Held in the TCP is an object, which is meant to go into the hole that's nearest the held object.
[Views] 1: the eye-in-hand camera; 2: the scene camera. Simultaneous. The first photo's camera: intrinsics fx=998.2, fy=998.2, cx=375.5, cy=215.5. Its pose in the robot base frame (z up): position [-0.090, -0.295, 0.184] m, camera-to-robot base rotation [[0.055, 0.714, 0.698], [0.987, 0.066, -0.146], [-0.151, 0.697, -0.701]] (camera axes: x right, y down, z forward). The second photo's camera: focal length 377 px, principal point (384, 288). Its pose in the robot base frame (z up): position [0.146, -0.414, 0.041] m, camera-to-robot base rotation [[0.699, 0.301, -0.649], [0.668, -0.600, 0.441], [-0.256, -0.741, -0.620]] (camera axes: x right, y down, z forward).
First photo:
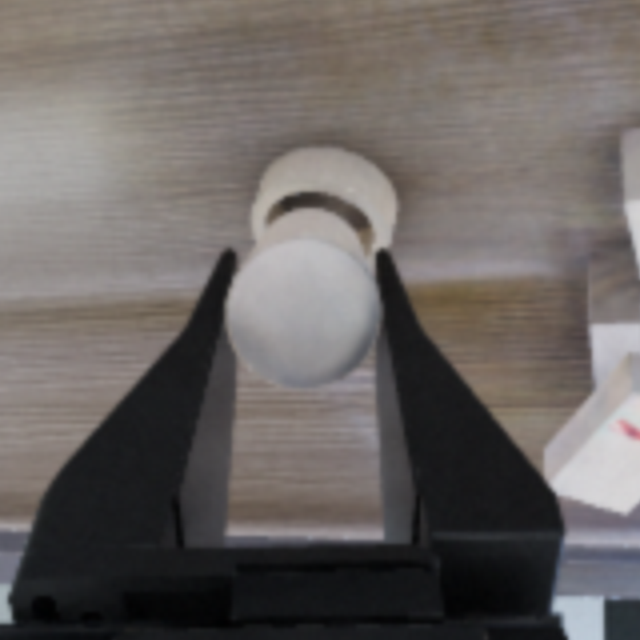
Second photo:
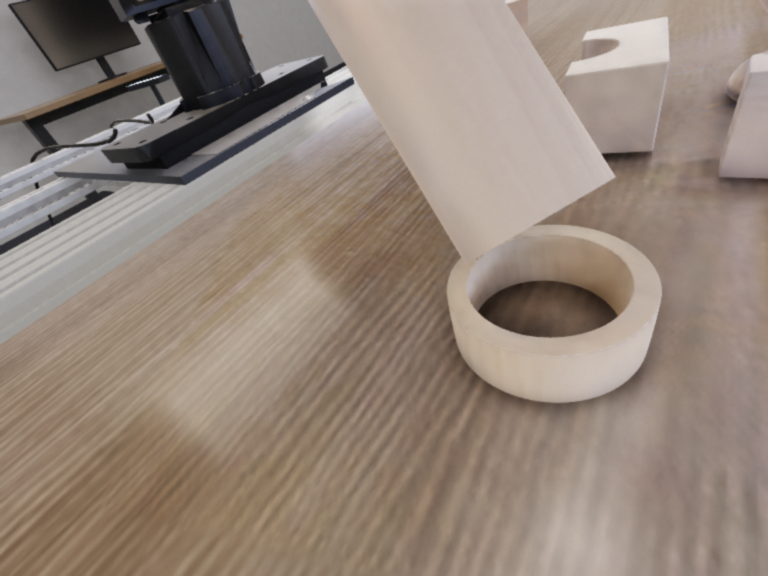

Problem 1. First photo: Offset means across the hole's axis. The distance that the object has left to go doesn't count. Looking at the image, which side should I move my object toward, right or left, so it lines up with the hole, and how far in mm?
Right, 0.7 mm

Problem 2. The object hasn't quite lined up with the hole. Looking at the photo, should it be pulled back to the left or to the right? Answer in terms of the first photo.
It should be pulled back to the right.

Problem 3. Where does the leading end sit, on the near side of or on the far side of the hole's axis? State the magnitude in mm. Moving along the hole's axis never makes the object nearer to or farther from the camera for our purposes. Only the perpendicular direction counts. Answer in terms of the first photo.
Near side, 1.7 mm

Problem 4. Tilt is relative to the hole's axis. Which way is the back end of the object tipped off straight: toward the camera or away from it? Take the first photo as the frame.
The back end is tipped toward the camera.

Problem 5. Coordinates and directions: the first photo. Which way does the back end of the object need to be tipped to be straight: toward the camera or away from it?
The back end needs to be tipped away from the camera.

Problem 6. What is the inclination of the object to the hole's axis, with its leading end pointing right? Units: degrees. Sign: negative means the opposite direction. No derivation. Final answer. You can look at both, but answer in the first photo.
-1

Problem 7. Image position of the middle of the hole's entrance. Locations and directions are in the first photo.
(319, 232)

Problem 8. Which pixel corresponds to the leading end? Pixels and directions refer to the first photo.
(309, 261)

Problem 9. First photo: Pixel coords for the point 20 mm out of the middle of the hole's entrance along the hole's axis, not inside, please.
(306, 283)

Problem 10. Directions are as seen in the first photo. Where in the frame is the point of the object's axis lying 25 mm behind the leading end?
(308, 272)

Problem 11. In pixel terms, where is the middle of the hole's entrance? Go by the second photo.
(543, 278)

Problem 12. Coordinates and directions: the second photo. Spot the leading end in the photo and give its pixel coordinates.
(534, 224)

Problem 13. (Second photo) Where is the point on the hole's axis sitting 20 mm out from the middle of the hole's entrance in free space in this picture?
(544, 194)

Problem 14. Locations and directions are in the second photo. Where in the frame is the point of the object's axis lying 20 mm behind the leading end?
(481, 138)

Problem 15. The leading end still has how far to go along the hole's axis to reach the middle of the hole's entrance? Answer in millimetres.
13.4 mm

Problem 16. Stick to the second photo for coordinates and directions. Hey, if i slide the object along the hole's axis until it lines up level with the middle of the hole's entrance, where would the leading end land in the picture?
(535, 276)

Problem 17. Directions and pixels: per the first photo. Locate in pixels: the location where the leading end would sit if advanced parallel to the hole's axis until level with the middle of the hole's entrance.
(318, 228)

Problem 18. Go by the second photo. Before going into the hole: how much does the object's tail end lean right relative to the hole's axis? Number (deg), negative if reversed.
-29

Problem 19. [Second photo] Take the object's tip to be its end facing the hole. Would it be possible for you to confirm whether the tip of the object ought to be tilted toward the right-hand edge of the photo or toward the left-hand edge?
It ought to be tilted toward the left-hand edge.
